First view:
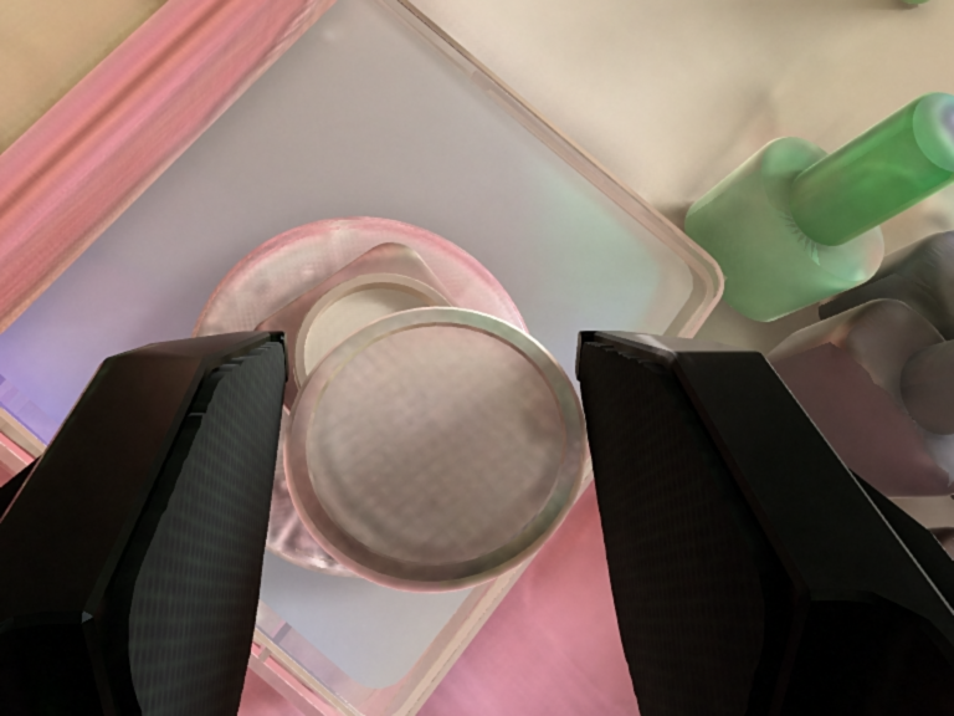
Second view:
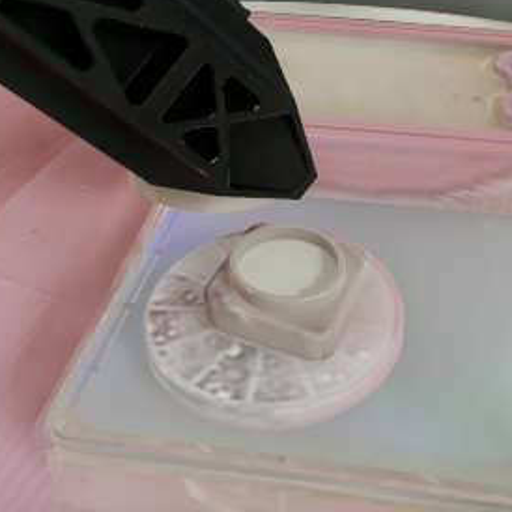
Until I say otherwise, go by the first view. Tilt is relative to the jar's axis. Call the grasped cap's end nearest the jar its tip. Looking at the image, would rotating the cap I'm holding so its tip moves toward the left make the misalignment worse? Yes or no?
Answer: No
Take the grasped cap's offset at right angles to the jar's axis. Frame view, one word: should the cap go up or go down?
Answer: up
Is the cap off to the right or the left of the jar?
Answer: It's off to the right.
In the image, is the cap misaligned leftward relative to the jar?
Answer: No
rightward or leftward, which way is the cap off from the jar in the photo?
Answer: rightward
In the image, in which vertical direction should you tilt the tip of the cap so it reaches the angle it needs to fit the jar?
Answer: Up
